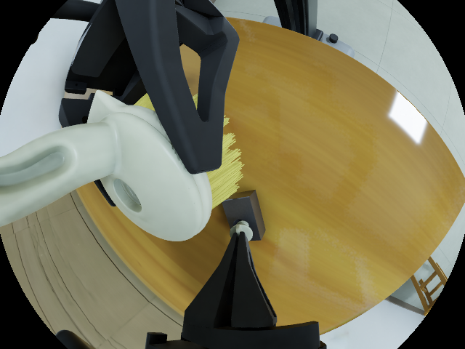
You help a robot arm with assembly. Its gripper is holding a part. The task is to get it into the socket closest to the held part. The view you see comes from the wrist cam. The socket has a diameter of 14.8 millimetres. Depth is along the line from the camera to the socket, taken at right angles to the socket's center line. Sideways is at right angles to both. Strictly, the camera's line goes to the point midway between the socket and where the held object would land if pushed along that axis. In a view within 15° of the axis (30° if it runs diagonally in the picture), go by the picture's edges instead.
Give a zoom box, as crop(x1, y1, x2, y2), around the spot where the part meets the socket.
crop(200, 190, 300, 290)
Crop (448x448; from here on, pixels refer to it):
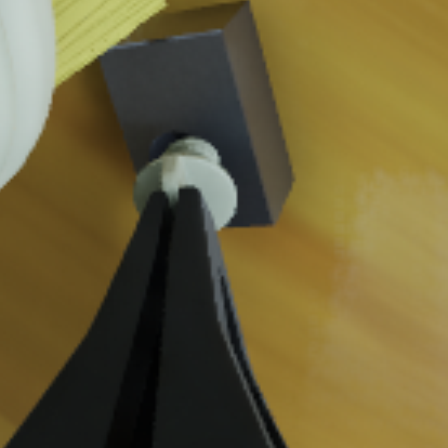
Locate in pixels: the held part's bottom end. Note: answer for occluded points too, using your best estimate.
[192, 157]
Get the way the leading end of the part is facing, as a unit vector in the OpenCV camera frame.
[0.14, -0.26, 0.96]
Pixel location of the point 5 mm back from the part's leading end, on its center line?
[190, 170]
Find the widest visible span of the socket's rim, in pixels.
68 px
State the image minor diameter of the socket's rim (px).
54 px
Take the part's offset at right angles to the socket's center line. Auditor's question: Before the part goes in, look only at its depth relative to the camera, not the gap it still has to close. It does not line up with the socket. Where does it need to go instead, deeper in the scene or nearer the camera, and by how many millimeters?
Deeper in the scene, 3.9 mm
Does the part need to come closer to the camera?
No.
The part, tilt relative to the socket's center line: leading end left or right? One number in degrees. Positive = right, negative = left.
-13
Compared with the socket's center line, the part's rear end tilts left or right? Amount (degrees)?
Right, 13°
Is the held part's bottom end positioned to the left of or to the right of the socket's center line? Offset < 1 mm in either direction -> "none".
Right
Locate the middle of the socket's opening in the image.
[180, 161]
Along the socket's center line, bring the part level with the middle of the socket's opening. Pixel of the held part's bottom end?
[194, 153]
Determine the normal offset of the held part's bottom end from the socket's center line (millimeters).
4.2 mm
